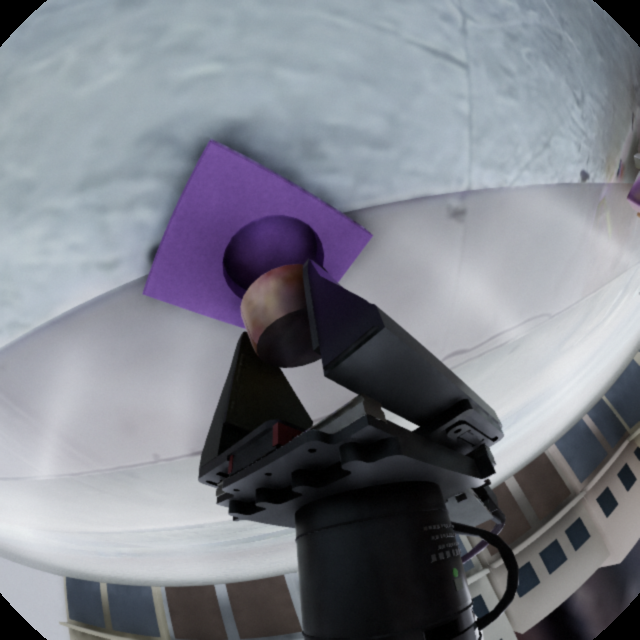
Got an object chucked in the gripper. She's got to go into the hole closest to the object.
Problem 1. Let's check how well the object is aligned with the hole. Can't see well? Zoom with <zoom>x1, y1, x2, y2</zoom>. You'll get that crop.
<zoom>120, 140, 370, 390</zoom>
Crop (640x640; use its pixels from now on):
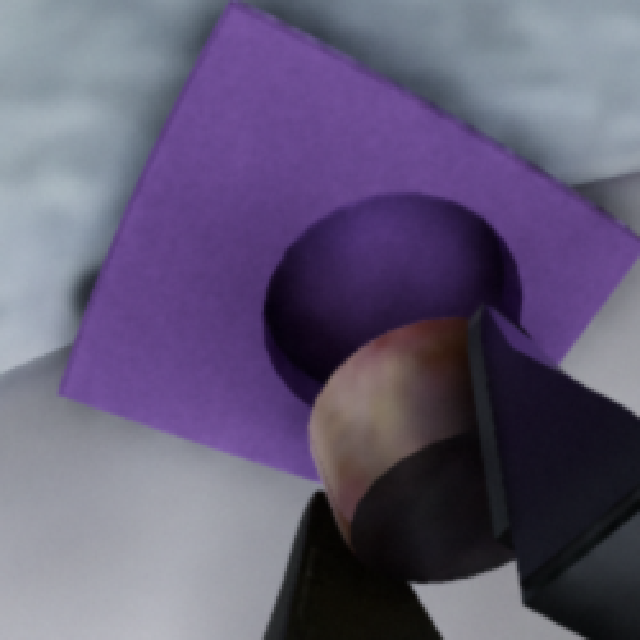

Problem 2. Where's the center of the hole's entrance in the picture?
(395, 318)

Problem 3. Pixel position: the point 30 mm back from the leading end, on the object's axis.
(468, 514)

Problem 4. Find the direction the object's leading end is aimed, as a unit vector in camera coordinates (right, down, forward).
[-0.32, -0.72, 0.61]

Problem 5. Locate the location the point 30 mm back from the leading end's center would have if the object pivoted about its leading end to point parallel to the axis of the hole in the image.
(462, 498)

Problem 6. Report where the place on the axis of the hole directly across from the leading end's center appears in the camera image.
(402, 339)

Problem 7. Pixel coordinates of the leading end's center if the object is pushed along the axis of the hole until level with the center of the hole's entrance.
(421, 388)

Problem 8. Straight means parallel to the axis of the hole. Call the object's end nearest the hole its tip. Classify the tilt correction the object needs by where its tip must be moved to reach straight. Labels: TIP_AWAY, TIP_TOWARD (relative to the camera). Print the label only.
TIP_AWAY

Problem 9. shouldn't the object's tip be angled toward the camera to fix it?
no

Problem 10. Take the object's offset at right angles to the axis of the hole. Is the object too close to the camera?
No.

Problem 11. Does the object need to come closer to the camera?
Yes.
